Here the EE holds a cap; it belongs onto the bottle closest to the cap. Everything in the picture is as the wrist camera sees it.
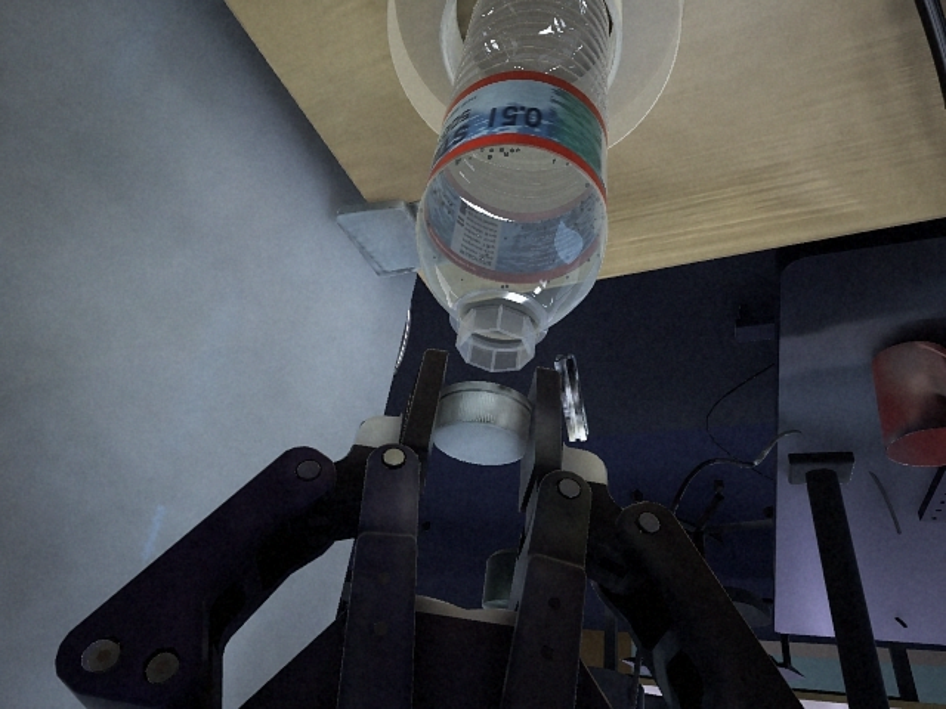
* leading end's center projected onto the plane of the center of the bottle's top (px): [491, 360]
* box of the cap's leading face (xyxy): [435, 380, 534, 430]
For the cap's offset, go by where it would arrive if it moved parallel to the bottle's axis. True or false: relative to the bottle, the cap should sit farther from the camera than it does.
False
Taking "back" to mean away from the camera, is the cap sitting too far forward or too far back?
too far back
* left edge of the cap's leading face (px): [435, 400]
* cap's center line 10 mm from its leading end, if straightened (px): [480, 438]
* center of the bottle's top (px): [494, 351]
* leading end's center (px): [484, 407]
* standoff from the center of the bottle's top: 16.4 mm
